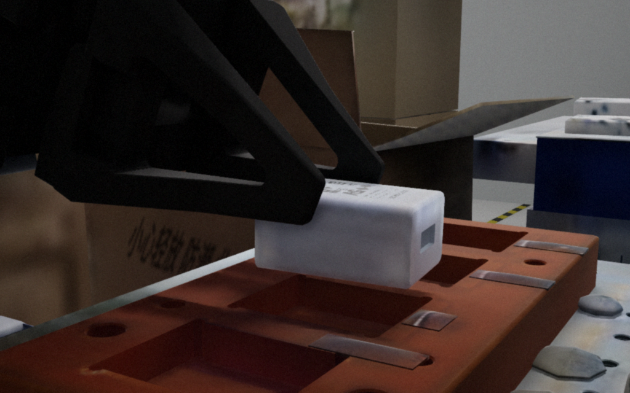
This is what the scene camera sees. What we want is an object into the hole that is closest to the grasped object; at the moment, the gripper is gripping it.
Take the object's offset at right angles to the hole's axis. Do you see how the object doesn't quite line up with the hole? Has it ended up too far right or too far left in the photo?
It's ended up too far right.
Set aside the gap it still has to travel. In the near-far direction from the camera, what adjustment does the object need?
Move it nearer the camera.
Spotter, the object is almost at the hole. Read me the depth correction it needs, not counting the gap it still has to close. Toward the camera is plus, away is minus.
+8.9 mm
